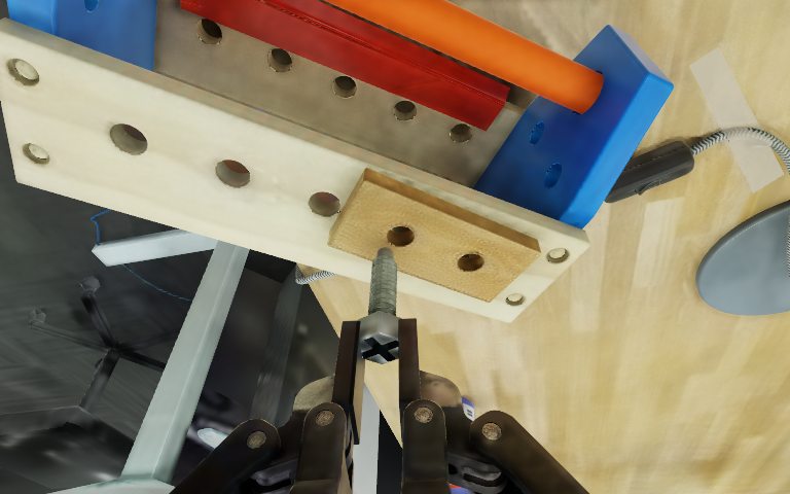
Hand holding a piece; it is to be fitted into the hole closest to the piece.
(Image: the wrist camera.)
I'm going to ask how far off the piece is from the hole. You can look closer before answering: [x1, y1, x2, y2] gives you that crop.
[310, 190, 440, 320]
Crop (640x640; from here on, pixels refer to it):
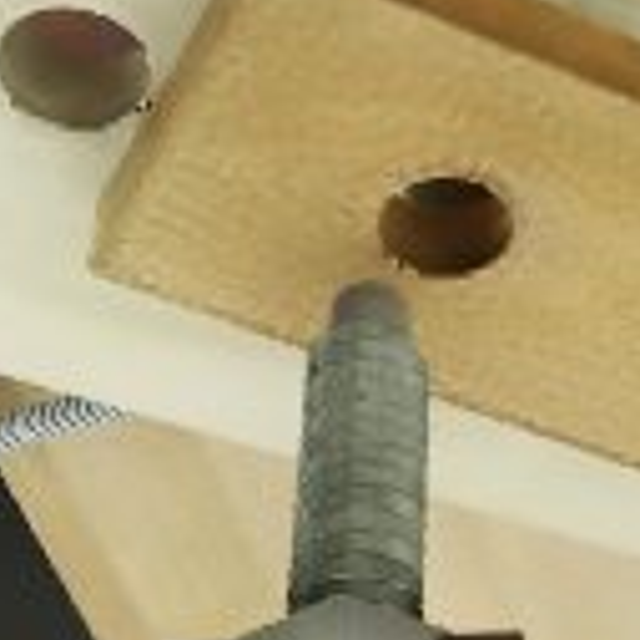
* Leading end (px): (370, 308)
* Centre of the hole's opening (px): (445, 230)
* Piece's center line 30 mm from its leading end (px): (357, 563)
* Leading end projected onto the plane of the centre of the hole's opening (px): (372, 273)
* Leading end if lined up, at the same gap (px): (445, 265)

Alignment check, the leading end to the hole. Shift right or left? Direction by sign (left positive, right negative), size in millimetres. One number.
-6.5

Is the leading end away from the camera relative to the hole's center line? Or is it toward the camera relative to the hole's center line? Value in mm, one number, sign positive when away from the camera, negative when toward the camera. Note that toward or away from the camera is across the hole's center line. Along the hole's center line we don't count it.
5.8

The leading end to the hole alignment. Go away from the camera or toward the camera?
Toward
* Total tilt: 3°
